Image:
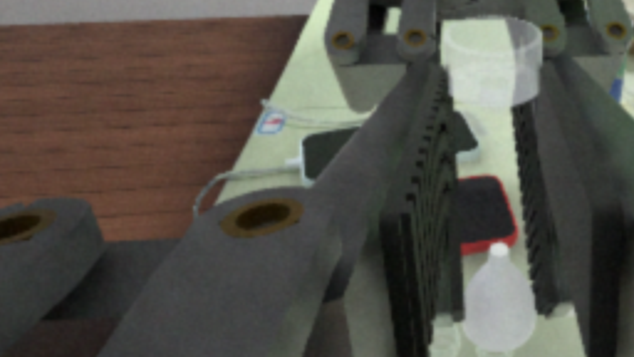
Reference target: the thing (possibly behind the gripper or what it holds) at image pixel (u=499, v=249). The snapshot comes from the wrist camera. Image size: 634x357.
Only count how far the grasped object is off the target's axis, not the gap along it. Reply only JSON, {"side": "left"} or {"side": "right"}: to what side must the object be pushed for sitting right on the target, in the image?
{"side": "right"}
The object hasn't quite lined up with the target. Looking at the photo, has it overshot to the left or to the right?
It has overshot to the left.
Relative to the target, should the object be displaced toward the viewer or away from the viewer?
Toward the viewer
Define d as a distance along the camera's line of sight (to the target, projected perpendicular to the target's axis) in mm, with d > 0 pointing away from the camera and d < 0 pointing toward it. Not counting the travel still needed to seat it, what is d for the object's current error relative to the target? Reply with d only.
7.0
